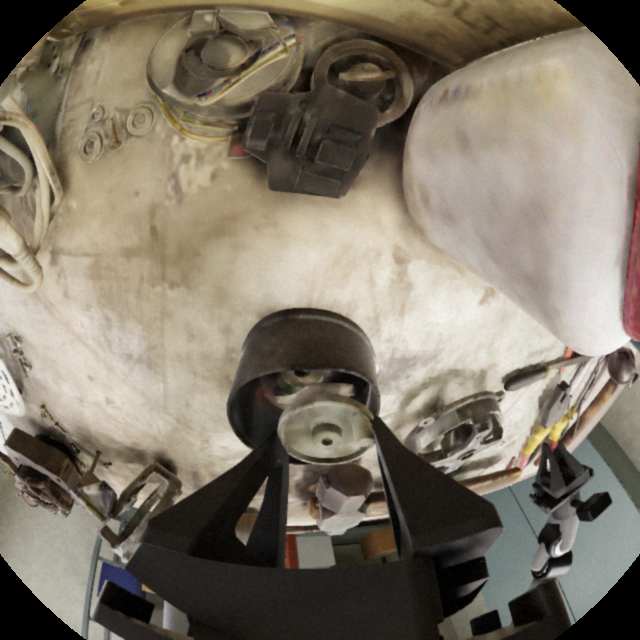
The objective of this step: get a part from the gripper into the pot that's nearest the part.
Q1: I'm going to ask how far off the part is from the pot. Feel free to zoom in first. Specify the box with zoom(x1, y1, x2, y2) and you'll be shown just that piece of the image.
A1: zoom(190, 300, 470, 580)
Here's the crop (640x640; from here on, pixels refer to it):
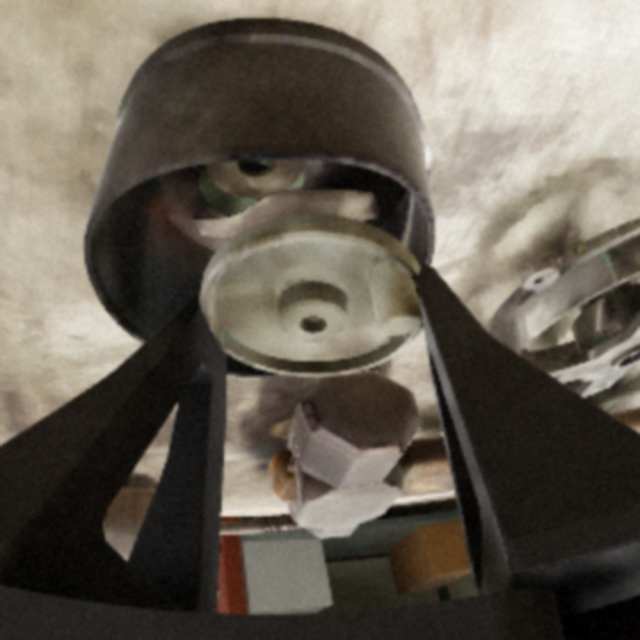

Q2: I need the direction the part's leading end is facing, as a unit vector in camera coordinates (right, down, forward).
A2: [0.04, -0.43, 0.90]

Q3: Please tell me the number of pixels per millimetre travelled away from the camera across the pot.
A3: 3.0

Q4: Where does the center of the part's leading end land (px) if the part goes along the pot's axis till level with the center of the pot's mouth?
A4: (309, 279)

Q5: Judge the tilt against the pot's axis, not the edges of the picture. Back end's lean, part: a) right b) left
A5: b

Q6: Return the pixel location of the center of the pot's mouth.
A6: (261, 286)

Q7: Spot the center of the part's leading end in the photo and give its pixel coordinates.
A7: (312, 294)

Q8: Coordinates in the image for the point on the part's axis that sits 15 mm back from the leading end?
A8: (311, 354)

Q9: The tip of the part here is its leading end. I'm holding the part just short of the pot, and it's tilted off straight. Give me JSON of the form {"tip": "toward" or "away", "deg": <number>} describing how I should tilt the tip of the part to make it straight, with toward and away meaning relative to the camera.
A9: {"tip": "toward", "deg": 5}

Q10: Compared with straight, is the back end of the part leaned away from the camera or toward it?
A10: Toward the camera

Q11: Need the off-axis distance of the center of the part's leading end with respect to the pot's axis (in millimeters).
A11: 9.9 mm
